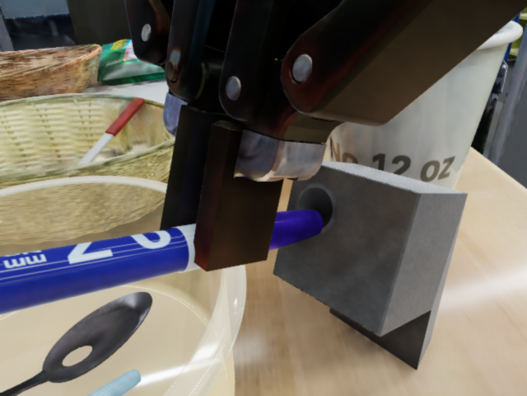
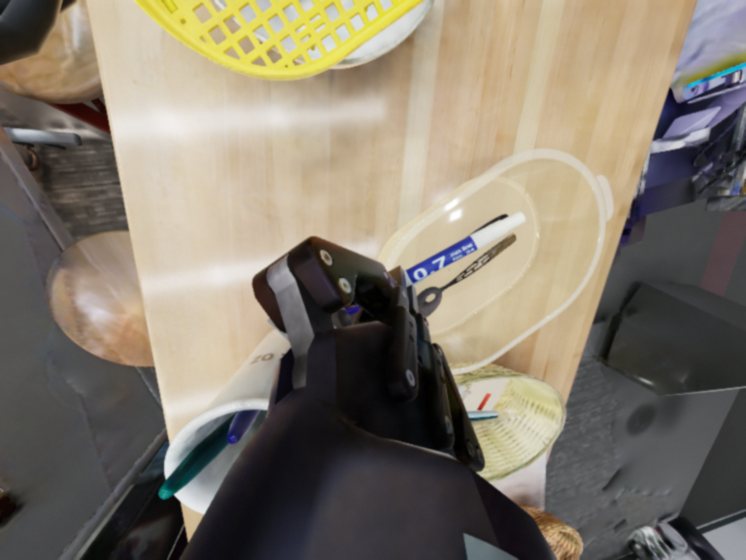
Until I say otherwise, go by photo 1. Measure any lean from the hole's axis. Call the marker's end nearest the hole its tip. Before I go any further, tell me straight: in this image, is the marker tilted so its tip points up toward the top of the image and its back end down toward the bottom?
Yes

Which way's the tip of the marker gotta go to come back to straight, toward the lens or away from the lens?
Away

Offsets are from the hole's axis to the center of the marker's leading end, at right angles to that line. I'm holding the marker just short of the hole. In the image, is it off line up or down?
down

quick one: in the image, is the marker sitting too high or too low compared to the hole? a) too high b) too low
b

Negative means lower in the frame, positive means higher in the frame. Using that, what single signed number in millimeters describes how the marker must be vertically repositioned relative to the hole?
+5.1 mm

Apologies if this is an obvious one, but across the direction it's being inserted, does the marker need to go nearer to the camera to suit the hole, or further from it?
further

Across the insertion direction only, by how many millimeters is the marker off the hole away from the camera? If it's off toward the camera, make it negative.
-2.3 mm

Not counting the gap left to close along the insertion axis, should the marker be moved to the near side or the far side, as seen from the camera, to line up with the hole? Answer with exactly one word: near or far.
far
